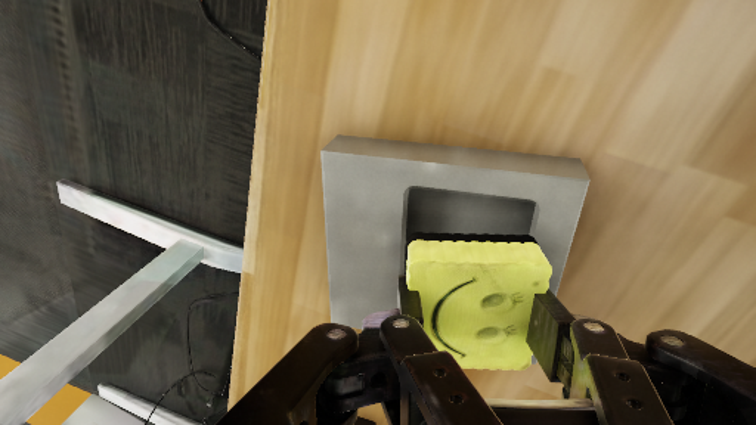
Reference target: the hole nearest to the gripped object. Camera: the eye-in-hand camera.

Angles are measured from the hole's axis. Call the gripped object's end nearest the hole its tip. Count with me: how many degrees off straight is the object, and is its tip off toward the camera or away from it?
3.7 degrees, away from the camera.
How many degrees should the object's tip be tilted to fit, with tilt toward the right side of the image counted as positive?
13.0°
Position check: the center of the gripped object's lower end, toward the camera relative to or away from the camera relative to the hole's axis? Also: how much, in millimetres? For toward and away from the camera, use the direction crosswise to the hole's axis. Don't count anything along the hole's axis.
9.6 mm away
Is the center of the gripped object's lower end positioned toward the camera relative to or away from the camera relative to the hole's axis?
Away
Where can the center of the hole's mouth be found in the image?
[462, 249]
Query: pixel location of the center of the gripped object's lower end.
[464, 286]
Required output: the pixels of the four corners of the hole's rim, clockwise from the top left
[403, 184], [542, 201], [516, 309], [398, 288]
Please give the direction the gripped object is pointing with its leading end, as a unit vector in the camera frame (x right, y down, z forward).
[0.03, -0.43, 0.90]
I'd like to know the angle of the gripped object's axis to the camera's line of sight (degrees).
37.1
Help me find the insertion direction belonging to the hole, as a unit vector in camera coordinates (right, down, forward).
[0.25, -0.47, 0.84]
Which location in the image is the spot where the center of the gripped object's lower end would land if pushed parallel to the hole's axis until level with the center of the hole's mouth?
[466, 268]
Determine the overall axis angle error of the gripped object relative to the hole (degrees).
13.5
